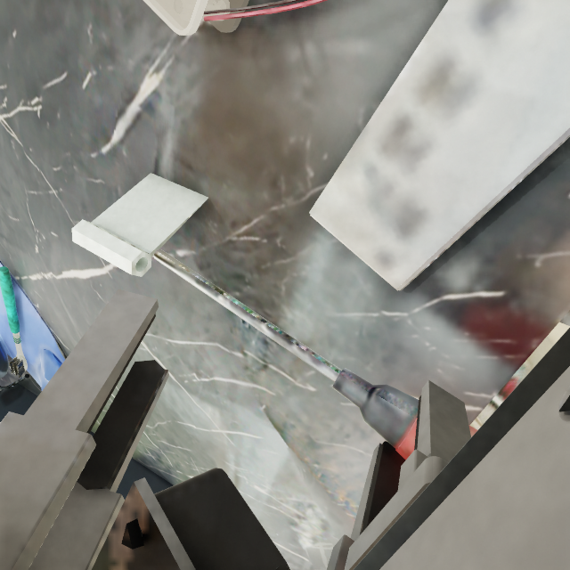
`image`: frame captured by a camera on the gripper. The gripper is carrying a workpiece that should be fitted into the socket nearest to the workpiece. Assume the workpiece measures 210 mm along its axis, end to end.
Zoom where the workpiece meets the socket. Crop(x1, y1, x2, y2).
crop(110, 210, 210, 310)
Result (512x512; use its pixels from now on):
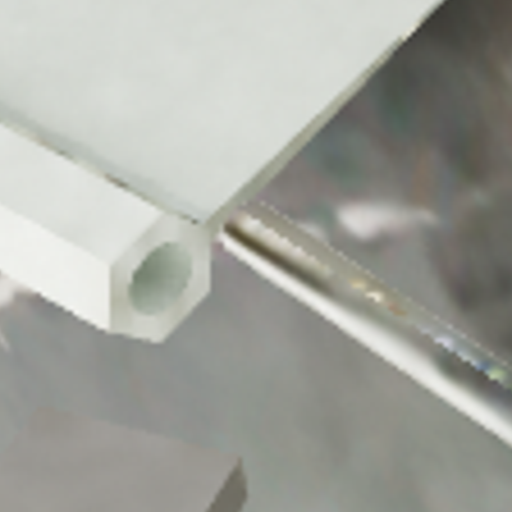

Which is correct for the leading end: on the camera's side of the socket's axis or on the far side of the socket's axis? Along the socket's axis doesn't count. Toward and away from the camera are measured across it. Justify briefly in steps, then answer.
Leading end at (240, 222), socket at (161, 278)
Gap along the axis ≈ 2.0 mm
Pushed straight in, it lands at (224, 213)
Its miss has a component of 22.6 px away from the camera
Scale that way ≈ 7.7 px/mm
Offset = 22.6 / 7.7 = 2.9 mm
Answer: Far side

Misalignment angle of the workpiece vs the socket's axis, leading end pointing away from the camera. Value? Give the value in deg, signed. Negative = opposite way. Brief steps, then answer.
If it were straight, the workpiece would be seen about 51° from end-on
It's seen about 54° from end-on
Its rear end leans 54 - 51 = 3° away from the camera, so its leading end points towards the camera
Answer: -3

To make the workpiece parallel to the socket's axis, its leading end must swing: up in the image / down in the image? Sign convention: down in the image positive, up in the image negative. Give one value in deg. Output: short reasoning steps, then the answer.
Leading end at (240, 222)
20 mm back along its center line: (404, 336)
If it were straight, that would be at (410, 311)
The difference has a component of 24.9 px down in the image
At about 11.87 px/mm, that's 24.9 / 11.87 = 2.1 mm
Its rear end leans asin(2.1 / 20) = 6° that way, so its leading end points up in the image
Answer: 6

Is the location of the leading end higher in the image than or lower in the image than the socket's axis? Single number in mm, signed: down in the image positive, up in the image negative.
-7.6

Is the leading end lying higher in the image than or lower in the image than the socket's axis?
Higher

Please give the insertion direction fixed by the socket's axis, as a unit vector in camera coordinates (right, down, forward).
[-0.83, -0.40, 0.38]

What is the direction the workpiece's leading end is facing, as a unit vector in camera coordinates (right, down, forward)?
[-0.79, -0.51, 0.33]
